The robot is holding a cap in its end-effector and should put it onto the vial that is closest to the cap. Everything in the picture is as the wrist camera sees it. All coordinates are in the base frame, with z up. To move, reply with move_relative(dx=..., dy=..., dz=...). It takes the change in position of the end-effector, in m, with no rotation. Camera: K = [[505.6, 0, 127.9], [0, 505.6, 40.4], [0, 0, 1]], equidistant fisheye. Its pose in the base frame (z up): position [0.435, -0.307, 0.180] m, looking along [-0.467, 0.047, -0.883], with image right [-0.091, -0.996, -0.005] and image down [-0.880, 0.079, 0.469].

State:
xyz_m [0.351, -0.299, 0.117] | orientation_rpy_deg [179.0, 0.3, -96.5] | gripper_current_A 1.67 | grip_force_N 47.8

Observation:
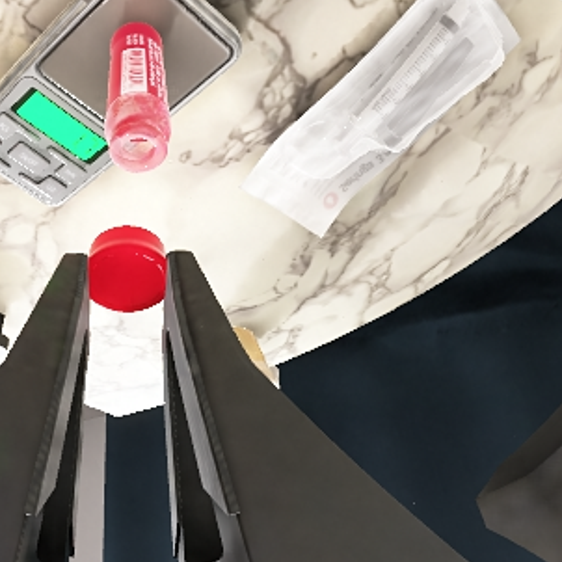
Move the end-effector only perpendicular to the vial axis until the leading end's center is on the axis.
move_relative(dx=-0.002, dy=-0.003, dz=0.000)

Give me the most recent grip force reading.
47.8 N

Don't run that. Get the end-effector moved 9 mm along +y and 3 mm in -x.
move_relative(dx=-0.003, dy=0.009, dz=0.000)
